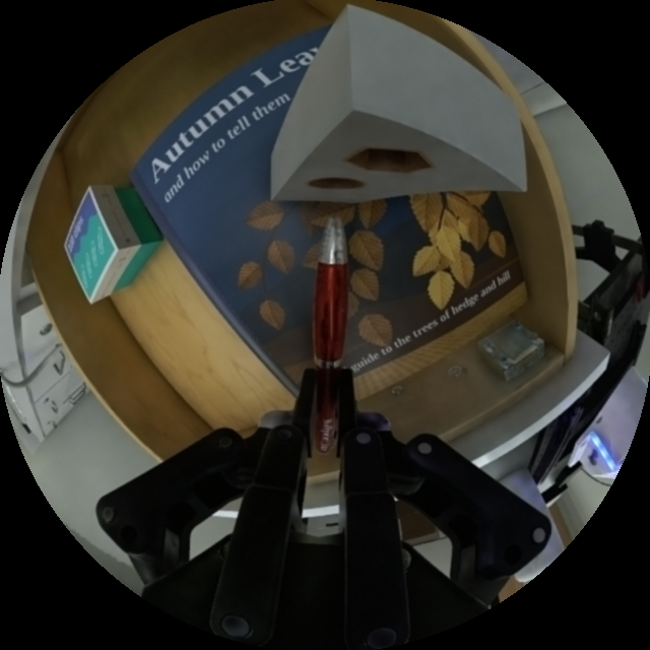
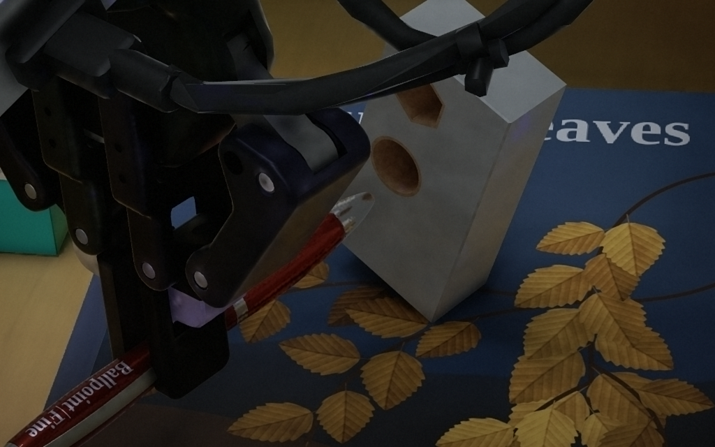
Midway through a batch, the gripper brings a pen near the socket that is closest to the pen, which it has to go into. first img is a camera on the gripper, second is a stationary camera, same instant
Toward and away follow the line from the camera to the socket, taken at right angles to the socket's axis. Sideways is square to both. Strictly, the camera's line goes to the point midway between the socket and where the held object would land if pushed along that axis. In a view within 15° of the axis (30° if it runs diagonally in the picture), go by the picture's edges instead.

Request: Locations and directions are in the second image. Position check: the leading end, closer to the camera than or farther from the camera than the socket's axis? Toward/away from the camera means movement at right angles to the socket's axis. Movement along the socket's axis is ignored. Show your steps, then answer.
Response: The second image: leading end at (370,197), socket at (395,166)
The first image: leading end at (334,217), socket at (336,183)
Let g be the gap along the axis, d the offset away from the second image's camera, and s the offset downward in the second image
s ≈ 3.0 mm
In the second image it looks 10.5 mm out along the axis: 0.81 g + 0.59 d = 10.5
In the first image it looks -0.4 mm across the axis (right is positive): -0.71 d + 0.71 s = -0.4
Solving: g = 10.4 mm, d = 3.6 mm
So: farther
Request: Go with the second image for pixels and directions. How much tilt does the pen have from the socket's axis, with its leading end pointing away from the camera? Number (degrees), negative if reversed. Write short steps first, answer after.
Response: If it were straight, the pen would be seen about 55° from end-on
It's seen about 59° from end-on
Its back end leans 59 - 55 = 4° farther from the camera, so its leading end points closer to the camera
So: -4
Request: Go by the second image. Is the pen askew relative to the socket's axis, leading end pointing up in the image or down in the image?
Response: up
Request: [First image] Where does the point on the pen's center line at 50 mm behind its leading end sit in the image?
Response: (329,346)
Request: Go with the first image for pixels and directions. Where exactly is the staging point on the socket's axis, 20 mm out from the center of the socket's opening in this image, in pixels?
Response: (335,246)
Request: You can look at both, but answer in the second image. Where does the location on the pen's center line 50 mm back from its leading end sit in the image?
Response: (240,294)
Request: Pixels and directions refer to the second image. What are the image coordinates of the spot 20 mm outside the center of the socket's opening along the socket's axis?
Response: (346,200)
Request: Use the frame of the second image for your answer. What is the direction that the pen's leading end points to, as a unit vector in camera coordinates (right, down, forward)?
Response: [0.69, -0.52, 0.50]
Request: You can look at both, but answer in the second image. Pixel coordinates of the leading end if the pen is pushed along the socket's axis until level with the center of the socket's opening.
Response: (395,179)
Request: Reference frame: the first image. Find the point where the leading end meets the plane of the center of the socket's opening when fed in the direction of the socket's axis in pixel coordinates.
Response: (335,186)
